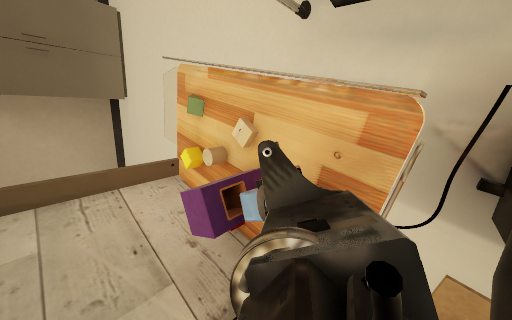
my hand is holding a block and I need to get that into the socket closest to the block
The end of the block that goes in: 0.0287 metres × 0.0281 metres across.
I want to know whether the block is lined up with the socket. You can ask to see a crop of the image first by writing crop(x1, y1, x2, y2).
crop(180, 160, 280, 260)
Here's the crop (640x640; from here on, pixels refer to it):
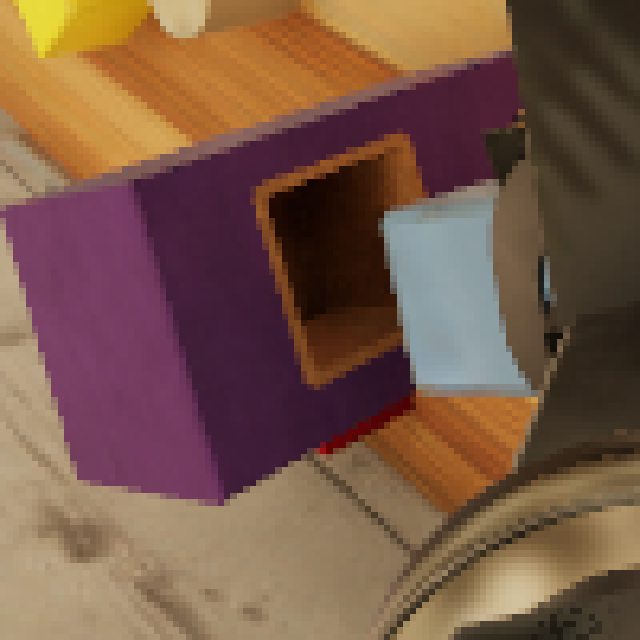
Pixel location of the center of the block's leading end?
(453, 281)
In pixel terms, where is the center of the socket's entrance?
(360, 253)
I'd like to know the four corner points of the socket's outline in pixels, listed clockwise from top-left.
(264, 197), (401, 144), (447, 305), (315, 374)
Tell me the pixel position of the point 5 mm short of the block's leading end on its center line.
(476, 280)
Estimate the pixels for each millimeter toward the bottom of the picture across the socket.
6.1
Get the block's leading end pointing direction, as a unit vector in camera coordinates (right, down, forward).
[-0.72, 0.20, 0.66]
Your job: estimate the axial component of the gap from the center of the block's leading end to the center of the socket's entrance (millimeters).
18 mm
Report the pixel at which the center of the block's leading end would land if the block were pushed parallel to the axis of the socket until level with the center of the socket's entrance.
(384, 285)
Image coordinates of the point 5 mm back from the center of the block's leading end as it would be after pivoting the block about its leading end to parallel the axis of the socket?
(474, 280)
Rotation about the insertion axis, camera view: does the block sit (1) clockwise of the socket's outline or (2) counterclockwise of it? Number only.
1
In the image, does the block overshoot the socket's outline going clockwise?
Yes.
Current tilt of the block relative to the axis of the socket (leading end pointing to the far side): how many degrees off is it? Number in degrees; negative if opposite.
-3.3
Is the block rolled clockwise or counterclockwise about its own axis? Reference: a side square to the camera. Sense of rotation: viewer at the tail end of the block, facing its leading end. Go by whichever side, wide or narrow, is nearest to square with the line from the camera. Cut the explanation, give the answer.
Counterclockwise
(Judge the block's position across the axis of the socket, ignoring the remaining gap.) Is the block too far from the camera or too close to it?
Too far from the camera, by 5 mm.
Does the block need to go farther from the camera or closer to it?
Closer to the camera, by 5 mm.
